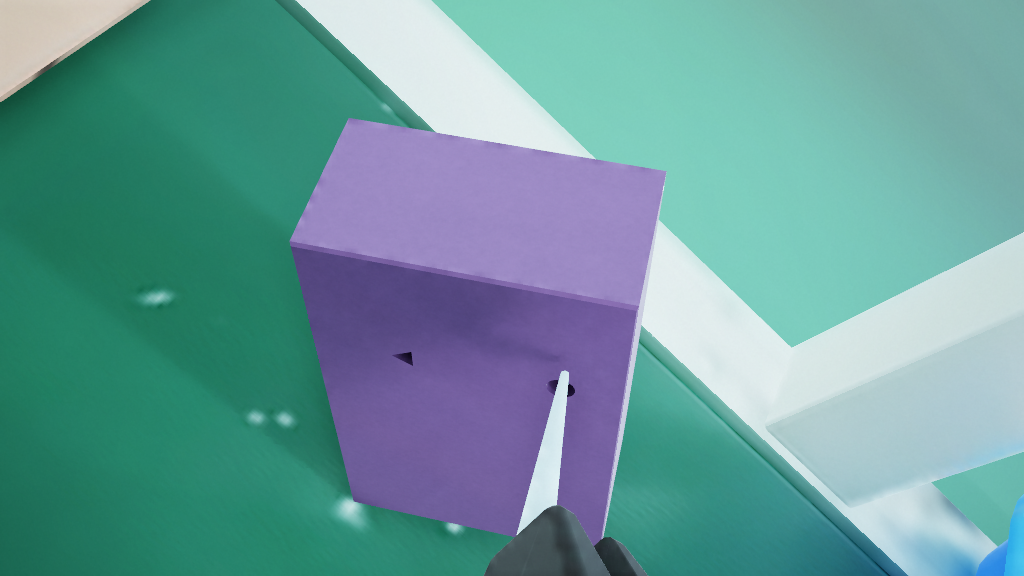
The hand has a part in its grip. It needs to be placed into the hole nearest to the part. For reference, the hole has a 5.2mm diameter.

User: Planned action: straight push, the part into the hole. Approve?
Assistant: No. Swing the part's back end 2° left and 10° away from the camera, pivoting on its leading end. Shift the part 9.5 mm away from the camera. Then push it straight in.
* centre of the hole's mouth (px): (560, 388)
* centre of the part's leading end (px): (564, 373)
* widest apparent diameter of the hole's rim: 30 px
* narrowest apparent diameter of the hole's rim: 16 px
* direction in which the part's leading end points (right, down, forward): [0.17, -0.66, 0.73]
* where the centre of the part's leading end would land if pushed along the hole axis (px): (568, 359)
